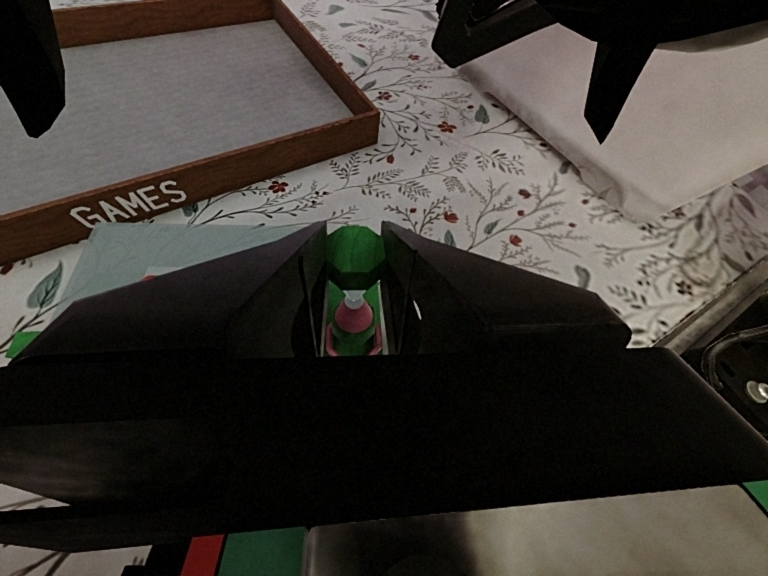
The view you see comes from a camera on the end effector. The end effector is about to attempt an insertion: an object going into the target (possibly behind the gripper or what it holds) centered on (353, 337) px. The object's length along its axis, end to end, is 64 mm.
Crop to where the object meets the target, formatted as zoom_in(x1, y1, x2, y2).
zoom_in(240, 220, 450, 430)
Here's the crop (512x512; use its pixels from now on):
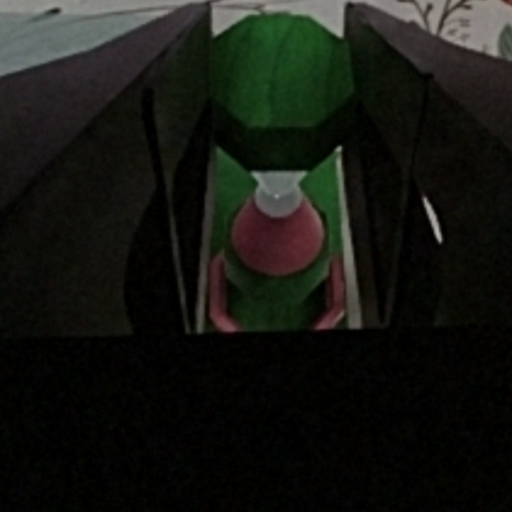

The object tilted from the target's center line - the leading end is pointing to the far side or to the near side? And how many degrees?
near side, 8.2°

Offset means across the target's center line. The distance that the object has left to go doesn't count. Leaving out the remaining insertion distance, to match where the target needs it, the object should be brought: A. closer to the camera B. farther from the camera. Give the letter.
A

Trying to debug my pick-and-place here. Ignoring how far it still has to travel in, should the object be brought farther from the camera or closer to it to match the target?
Closer

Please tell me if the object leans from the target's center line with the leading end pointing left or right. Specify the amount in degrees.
right, 1.2°

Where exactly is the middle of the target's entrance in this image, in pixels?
[276, 286]

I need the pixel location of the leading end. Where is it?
[277, 258]

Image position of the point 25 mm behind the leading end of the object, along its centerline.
[278, 202]

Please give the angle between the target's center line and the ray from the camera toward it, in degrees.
14.6°

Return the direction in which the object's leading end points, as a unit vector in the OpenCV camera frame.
[-0.10, 0.55, 0.83]

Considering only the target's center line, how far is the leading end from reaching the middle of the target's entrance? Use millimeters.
Hard to tell from nearly end-on: about 7 to 24 mm. A side view would settle it.

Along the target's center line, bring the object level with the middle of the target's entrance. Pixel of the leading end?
[276, 276]
